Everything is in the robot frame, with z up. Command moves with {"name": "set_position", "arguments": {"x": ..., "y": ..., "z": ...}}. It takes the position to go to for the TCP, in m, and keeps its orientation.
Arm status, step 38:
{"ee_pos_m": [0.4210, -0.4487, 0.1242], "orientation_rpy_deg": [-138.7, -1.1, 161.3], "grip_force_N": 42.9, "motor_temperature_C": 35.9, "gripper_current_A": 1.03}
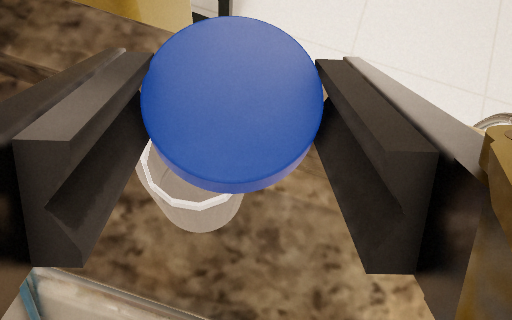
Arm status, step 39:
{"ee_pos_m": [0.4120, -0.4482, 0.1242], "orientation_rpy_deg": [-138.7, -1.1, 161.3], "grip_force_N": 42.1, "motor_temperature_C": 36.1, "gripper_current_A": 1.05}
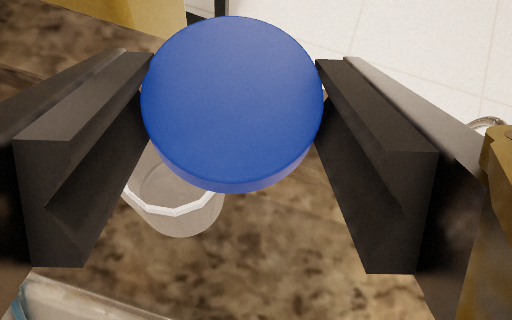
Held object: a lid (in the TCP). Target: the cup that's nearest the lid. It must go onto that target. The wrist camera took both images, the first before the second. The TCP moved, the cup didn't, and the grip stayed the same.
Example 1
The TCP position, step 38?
[0.4210, -0.4487, 0.1242]
